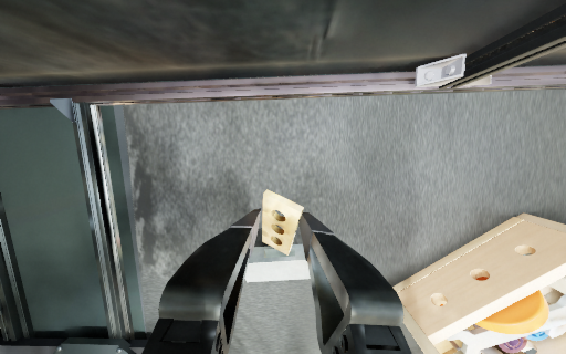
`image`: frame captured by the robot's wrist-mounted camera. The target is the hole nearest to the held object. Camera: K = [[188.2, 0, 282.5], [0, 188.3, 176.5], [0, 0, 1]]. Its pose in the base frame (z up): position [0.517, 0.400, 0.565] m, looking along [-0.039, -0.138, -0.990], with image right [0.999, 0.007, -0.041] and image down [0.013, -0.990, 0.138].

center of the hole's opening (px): x=279, y=252
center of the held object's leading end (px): x=275, y=246
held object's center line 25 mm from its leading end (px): x=278, y=233
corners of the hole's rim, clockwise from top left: x=264, y=249, x=294, y=247, x=295, y=255, x=263, y=257
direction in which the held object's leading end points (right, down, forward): [-0.10, 0.71, 0.70]
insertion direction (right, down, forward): [0.09, 0.75, 0.66]
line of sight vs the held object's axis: 26°
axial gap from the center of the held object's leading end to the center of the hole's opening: 24 mm
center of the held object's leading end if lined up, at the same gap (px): x=276, y=241
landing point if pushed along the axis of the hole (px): x=278, y=257
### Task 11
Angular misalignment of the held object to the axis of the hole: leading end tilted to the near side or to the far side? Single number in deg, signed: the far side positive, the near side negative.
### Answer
+6
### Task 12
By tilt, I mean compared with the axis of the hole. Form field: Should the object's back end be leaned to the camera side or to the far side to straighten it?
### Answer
The back end should be leaned 6° to the far side.
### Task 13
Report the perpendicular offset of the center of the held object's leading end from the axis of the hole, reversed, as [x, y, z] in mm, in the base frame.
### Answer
[0.7, 3.0, -4.5]
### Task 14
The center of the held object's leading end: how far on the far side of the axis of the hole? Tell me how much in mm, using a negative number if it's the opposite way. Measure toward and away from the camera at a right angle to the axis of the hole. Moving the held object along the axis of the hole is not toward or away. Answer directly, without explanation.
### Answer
-5
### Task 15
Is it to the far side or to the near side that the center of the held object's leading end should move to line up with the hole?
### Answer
far side
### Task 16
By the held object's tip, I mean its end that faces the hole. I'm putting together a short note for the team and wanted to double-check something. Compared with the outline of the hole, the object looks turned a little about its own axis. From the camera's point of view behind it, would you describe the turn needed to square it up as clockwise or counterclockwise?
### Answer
Counterclockwise
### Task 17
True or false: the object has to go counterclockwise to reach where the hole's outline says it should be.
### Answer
True.
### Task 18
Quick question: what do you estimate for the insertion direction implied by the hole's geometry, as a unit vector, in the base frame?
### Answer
[0.07, -0.83, -0.55]
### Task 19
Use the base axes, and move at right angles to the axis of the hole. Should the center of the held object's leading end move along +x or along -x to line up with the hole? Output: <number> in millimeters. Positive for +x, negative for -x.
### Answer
+1
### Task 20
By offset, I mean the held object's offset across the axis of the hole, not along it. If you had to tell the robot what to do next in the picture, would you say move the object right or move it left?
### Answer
I'd say move it right.
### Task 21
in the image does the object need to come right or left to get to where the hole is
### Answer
right
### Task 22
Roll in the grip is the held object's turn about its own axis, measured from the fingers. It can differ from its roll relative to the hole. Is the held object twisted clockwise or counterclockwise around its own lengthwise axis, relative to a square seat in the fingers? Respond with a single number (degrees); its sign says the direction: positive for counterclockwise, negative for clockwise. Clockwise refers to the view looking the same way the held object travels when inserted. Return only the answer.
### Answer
-25
